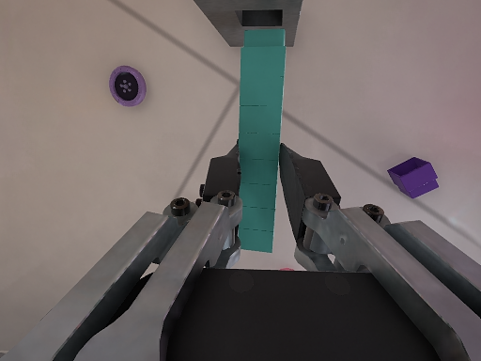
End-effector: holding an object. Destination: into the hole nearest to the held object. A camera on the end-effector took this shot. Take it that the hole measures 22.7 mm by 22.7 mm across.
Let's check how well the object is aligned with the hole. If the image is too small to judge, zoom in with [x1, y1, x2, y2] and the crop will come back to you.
[160, 0, 420, 260]
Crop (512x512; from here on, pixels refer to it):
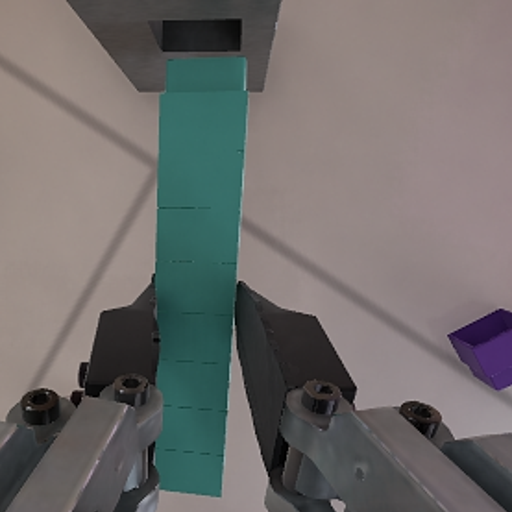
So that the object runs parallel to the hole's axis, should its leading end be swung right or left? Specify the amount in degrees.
1° right
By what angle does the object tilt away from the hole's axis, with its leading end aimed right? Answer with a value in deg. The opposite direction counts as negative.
-1
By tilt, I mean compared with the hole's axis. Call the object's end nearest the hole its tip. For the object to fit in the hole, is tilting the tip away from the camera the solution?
No
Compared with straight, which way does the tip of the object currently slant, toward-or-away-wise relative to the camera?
Away from the camera
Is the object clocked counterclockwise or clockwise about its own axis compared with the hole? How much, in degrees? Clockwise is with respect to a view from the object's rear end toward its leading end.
1° counterclockwise
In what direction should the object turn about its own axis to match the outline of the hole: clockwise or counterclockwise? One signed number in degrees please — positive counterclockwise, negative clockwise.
-1
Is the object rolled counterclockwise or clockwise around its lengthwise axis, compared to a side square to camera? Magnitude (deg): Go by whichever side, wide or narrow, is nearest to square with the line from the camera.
6° counterclockwise
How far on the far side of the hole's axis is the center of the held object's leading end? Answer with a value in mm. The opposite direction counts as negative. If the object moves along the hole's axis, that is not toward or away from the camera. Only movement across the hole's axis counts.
-8.9
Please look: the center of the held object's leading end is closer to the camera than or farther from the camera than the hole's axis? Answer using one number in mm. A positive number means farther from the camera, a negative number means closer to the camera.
-8.9
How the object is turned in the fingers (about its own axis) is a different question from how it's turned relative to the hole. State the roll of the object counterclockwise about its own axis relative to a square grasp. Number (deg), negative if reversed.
10
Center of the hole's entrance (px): (197,37)
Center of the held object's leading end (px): (208,71)
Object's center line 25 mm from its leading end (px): (203,177)
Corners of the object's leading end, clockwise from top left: (165,58), (246,55), (246,82), (177,84)
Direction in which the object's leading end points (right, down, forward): [0.03, -0.97, -0.24]
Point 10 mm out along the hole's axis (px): (195,80)
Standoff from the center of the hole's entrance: 10.1 mm
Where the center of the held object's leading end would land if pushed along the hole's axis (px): (211,24)
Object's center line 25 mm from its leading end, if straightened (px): (202,178)
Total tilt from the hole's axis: 3°
